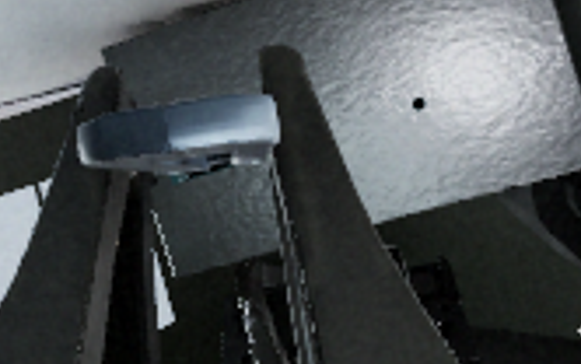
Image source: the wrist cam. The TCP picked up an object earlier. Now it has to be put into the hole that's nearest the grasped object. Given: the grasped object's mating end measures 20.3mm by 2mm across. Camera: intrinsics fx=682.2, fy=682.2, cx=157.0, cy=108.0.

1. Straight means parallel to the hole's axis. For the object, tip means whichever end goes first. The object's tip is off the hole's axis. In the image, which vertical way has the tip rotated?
Down
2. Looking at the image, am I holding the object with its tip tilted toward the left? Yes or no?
Yes
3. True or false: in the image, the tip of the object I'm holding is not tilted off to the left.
False
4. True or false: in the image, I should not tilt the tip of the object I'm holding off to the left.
True
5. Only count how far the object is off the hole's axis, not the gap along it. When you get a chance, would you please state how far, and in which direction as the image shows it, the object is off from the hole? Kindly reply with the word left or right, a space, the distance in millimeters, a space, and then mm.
right 6.9 mm
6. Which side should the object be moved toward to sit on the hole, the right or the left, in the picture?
left
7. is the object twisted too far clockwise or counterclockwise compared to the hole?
clockwise
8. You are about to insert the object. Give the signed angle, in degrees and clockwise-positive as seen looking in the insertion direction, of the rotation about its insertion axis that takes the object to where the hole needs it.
-9°
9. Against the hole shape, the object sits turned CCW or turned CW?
CW
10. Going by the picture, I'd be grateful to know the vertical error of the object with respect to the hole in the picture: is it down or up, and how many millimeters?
Up, 5.4 mm
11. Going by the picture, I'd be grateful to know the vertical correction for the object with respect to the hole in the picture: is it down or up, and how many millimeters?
Down, 5.4 mm
